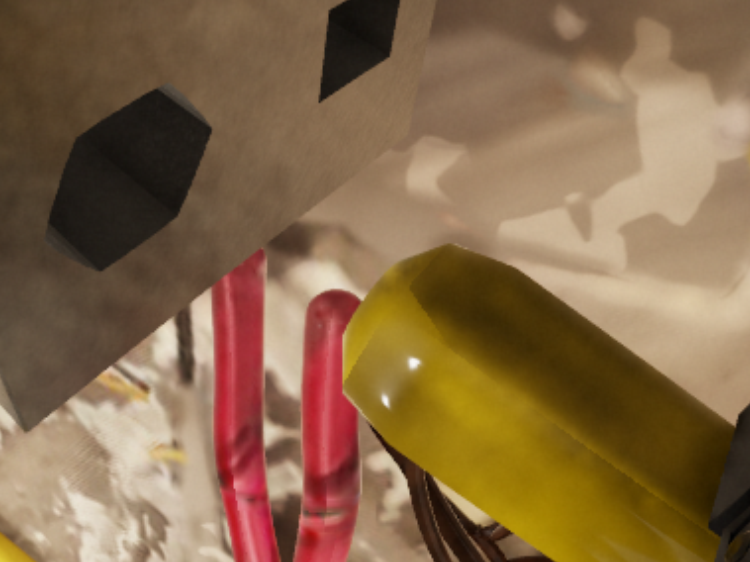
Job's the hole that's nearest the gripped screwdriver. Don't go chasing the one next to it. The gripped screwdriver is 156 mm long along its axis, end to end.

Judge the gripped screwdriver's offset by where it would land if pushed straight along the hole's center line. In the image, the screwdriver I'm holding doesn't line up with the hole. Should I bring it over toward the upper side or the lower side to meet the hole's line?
lower
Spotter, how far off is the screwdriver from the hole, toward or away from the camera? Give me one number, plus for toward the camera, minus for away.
-6.2 mm
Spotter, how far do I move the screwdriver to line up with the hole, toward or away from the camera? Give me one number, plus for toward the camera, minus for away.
+6.2 mm
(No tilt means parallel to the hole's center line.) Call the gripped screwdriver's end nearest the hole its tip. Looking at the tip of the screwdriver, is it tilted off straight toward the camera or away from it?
Toward
